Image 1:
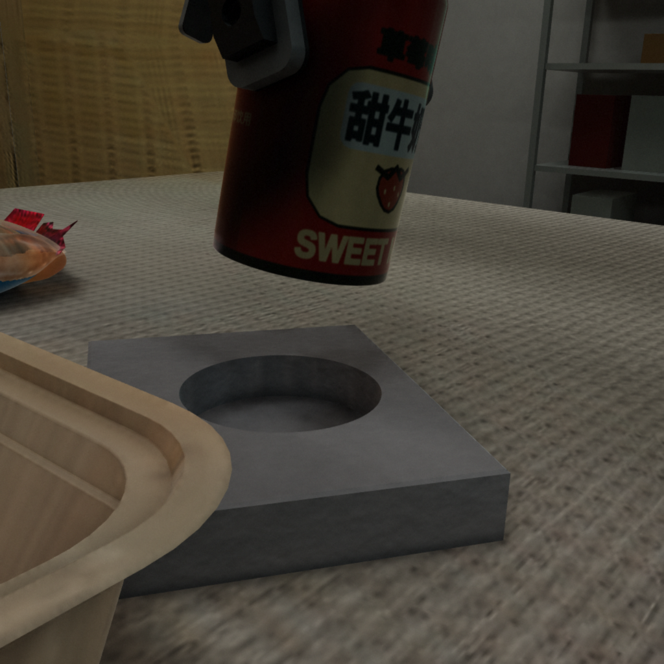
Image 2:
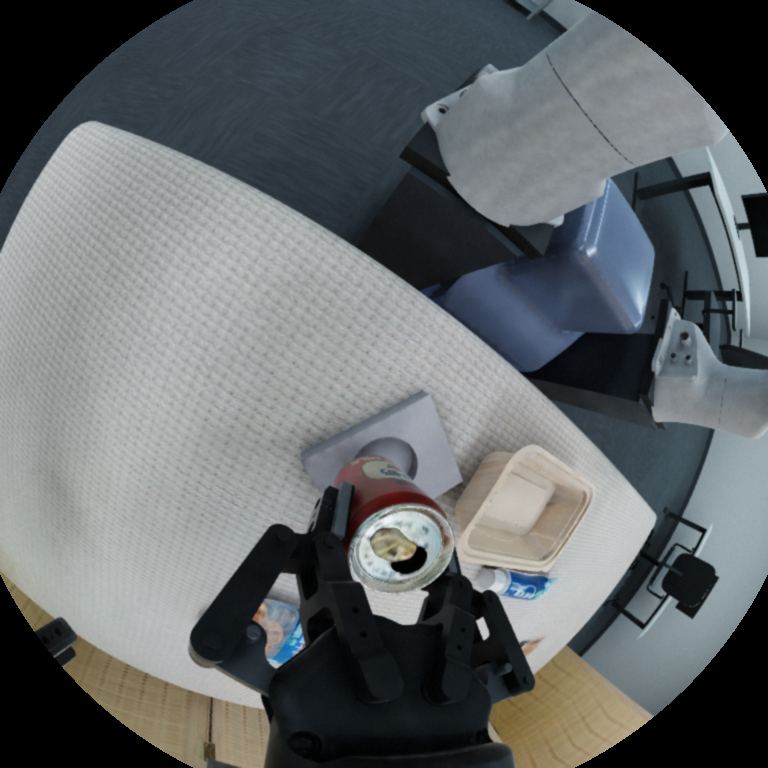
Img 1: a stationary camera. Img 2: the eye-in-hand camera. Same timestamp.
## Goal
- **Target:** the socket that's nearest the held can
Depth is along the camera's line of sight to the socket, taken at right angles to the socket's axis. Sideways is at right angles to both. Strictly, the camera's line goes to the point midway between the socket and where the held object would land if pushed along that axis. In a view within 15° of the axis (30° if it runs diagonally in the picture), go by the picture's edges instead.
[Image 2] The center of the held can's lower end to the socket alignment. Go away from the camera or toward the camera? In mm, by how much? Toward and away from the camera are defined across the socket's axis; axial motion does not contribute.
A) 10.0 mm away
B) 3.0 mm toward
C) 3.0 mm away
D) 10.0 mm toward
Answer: A
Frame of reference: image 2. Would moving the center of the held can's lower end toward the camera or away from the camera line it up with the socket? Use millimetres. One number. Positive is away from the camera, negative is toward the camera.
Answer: 10.0
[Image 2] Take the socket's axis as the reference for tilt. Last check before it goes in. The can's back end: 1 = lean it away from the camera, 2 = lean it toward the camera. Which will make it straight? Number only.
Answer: 1
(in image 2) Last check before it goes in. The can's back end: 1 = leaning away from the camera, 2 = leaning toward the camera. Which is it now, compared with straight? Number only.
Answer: 2
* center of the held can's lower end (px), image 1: (300, 261)
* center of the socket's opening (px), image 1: (281, 389)
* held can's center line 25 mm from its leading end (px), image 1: (316, 177)
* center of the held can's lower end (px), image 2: (370, 490)
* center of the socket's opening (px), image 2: (385, 469)
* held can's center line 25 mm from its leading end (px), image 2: (376, 503)
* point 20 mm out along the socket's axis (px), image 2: (392, 480)
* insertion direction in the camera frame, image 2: [-0.27, -0.15, 0.95]
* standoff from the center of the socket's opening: 32.8 mm
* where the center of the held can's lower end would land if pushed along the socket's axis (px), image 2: (360, 471)
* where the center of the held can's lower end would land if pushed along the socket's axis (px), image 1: (298, 364)
